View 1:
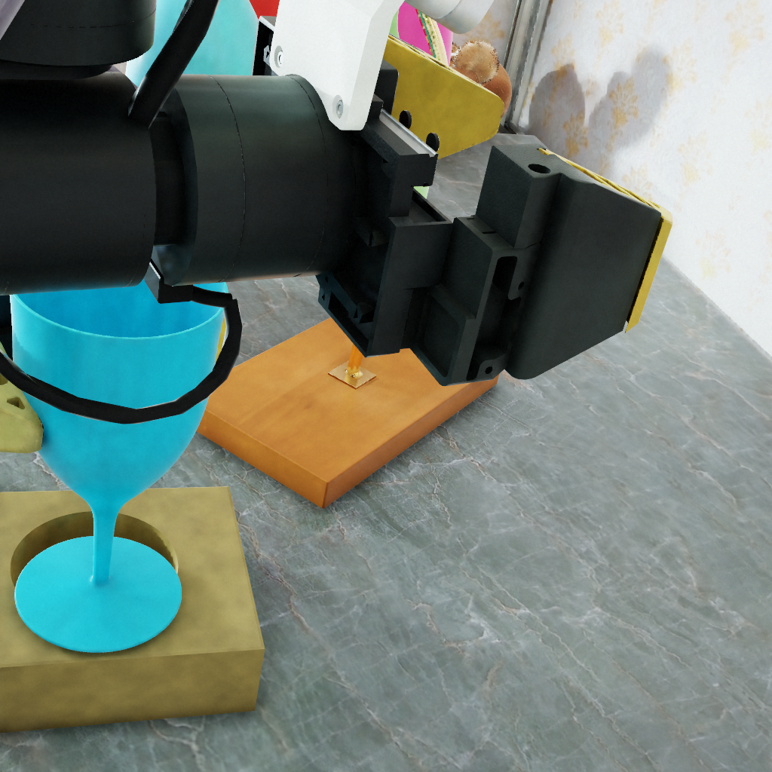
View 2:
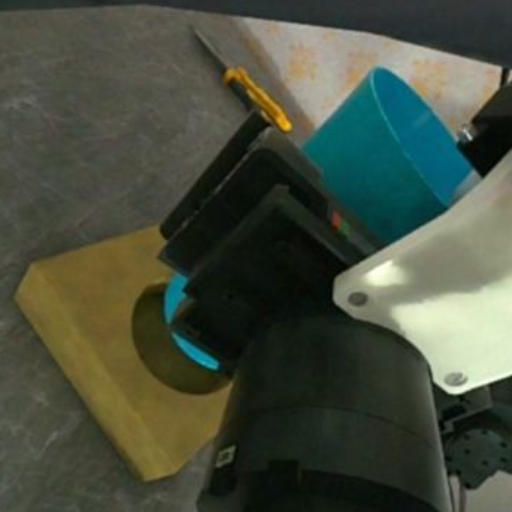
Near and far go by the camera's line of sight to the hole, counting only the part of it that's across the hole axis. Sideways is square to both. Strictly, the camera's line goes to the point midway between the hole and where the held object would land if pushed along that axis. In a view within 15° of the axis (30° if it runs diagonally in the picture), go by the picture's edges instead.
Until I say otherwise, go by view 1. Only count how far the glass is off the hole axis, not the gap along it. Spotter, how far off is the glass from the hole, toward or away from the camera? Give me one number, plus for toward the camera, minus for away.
+21 mm
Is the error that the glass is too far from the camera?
No
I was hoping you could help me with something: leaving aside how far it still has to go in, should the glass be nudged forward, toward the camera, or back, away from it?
back
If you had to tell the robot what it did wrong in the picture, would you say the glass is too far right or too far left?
I'd say it's too far right.
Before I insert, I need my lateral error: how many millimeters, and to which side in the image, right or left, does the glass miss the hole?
2 mm, right
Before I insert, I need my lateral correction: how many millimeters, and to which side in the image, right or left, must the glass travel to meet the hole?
2 mm, left
